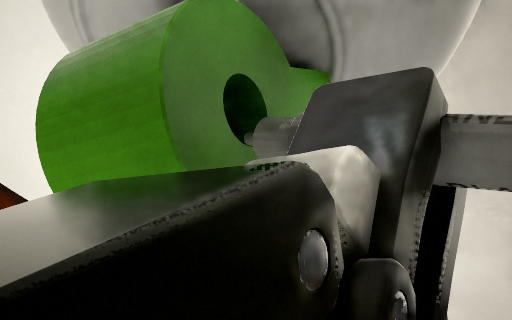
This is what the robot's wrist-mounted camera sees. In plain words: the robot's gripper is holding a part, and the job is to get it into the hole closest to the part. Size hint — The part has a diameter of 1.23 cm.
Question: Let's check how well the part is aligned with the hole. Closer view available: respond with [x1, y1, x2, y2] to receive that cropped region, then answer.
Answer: [110, 10, 370, 270]
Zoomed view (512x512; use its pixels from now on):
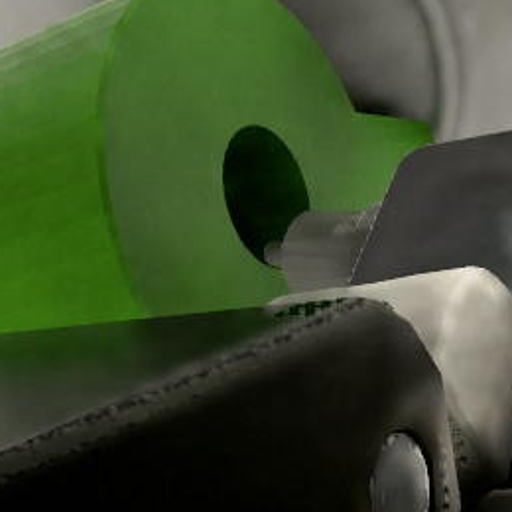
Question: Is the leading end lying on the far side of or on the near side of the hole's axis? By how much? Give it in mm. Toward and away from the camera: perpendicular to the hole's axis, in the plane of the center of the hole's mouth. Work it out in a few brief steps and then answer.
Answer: Leading end at [266, 253], hole at [268, 196]
Gap along the axis ≈ 3.3 mm
Pushed straight in, it lands at [243, 259]
Its miss has a component of 40.3 px to the near side
Scale that way ≈ 5.01 px/mm
Offset = 40.3 / 5.01 = 8.0 mm
=> 8.0 mm to the near side
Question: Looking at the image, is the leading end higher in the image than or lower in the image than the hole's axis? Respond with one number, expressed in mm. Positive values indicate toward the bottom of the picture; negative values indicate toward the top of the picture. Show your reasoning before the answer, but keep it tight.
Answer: Leading end at [266, 253], hole at [268, 196]
Gap along the axis ≈ 3.3 mm
Pushed straight in, it lands at [243, 259]
Its miss has a component of 53.9 px toward the bottom of the picture
Scale that way ≈ 8.78 px/mm
Offset = 53.9 / 8.78 = 6.1 mm
=> 6.1
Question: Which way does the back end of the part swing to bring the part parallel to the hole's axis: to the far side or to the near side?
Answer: far side
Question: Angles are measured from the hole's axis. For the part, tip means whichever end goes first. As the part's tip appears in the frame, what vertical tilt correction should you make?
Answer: Tip tilted down
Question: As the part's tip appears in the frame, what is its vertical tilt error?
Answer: Tip tilted up
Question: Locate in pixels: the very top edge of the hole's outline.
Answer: [250, 125]
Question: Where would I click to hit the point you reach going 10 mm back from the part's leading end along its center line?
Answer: [336, 257]
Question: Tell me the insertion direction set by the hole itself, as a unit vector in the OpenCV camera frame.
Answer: [-0.81, 0.17, 0.56]
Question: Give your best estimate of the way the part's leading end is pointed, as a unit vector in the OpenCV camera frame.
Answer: [-0.73, -0.07, 0.68]
